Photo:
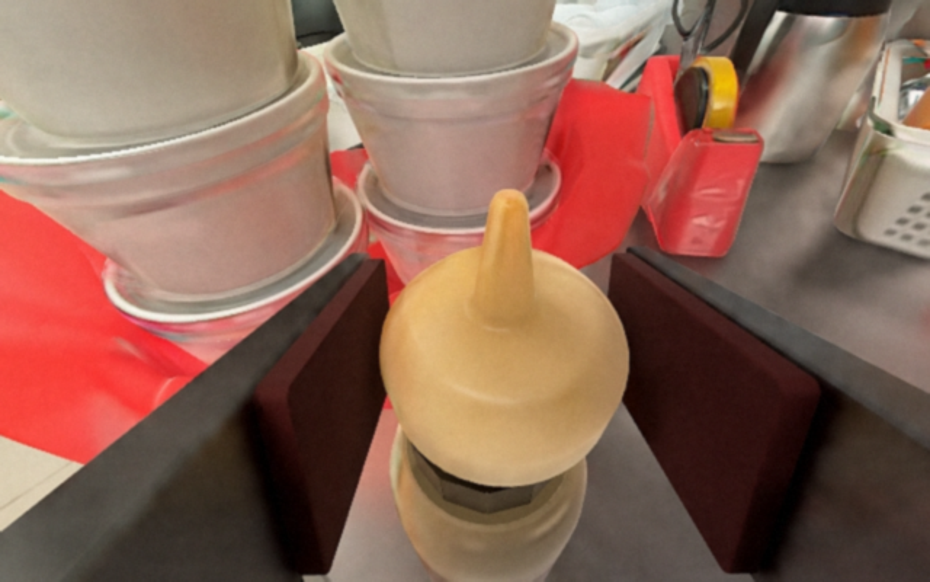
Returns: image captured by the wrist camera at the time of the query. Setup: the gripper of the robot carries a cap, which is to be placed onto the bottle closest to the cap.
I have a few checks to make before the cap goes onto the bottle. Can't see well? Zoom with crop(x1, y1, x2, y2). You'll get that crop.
crop(220, 12, 790, 582)
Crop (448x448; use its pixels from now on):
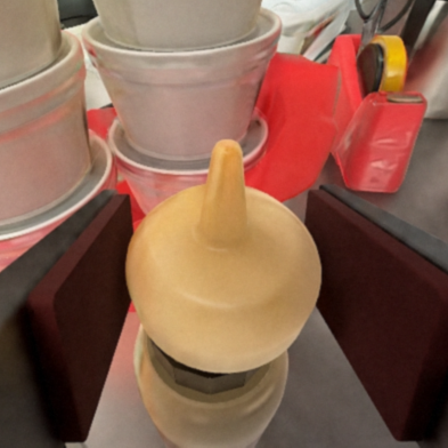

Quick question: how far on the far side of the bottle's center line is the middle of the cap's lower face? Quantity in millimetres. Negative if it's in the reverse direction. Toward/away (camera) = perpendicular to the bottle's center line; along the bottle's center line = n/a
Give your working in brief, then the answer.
Leading end at x=219, y=282, bottle at x=210, y=308
Gap along the axis ≈ 14.0 mm
Pushed straight on, it lands at x=218, y=310
Its miss has a component of 1.4 px toward the camera
Scale that way ≈ 3.24 px/mm
Offset = 1.4 / 3.24 = 0.4 mm
Answer: -0.4

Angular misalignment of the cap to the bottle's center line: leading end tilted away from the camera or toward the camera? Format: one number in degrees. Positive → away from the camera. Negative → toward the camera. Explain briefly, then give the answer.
If it were straight, the cap would be seen about 33° from end-on
It's seen about 29° from end-on
Its top leans 33 - 29 = 4° toward the camera, so its leading end points away from the camera
Answer: 4
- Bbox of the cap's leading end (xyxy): [134, 218, 307, 375]
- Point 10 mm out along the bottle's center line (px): x=210, y=289
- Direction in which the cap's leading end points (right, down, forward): [0.04, 0.65, 0.75]
